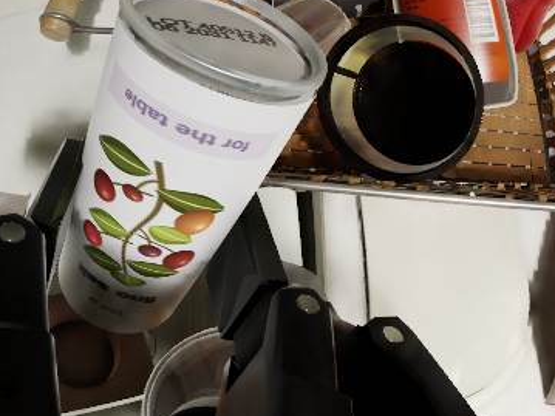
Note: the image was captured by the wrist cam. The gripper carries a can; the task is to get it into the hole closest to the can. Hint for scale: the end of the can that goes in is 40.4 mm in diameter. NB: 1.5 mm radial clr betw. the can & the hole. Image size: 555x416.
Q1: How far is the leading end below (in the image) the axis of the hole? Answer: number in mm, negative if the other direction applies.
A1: -0.3

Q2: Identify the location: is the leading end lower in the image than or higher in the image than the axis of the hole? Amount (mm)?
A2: higher, 0.3 mm

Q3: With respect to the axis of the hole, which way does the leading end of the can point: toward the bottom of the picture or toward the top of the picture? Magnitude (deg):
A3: down, 7 deg

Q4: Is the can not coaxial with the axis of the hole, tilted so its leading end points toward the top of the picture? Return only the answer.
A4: no

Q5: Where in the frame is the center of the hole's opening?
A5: (80, 349)

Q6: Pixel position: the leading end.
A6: (121, 275)

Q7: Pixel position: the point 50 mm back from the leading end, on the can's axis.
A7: (167, 167)

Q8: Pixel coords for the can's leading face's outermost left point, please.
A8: (58, 266)

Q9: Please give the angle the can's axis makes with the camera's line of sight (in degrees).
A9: 33 deg

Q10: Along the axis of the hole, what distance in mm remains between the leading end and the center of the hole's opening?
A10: Unclear when looking along the axis: about 93 to 117 mm. A side view would settle it.

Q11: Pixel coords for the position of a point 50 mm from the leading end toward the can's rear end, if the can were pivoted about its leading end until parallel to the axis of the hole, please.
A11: (167, 189)
